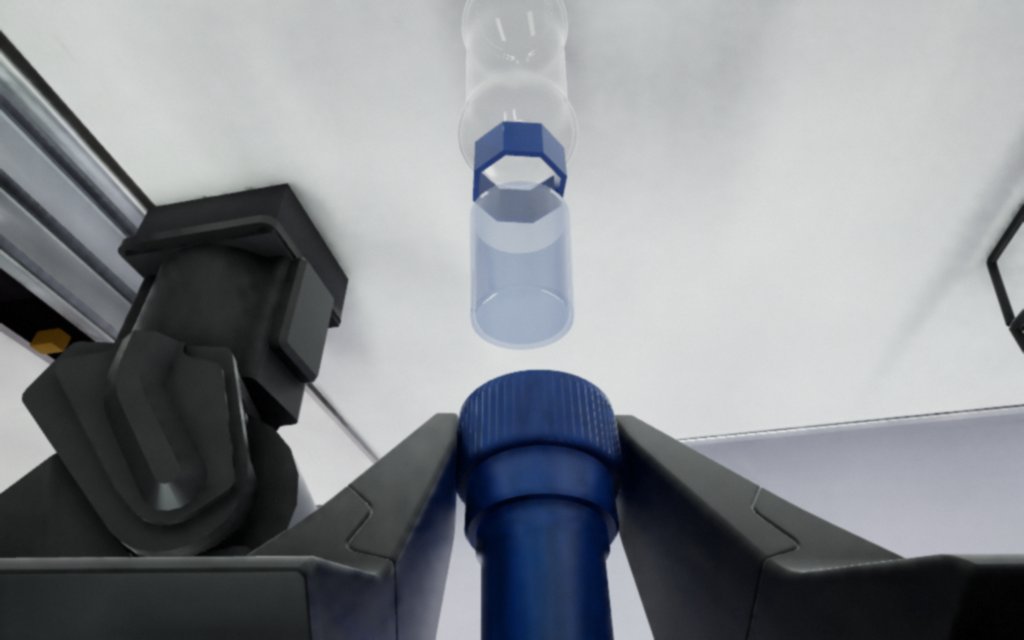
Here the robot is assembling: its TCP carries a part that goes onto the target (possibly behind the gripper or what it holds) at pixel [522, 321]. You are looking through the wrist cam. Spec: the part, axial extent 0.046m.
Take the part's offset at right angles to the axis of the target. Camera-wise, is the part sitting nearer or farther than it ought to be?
farther

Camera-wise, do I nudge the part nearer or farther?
nearer

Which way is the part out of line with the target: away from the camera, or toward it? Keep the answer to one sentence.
It is out of line away from the camera.

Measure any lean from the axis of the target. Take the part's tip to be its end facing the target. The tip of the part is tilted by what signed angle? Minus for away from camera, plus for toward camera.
-11°

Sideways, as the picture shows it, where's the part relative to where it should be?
Too far right

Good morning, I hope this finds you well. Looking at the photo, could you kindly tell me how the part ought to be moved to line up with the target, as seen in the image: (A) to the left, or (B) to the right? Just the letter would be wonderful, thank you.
A

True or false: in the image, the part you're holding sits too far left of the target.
False
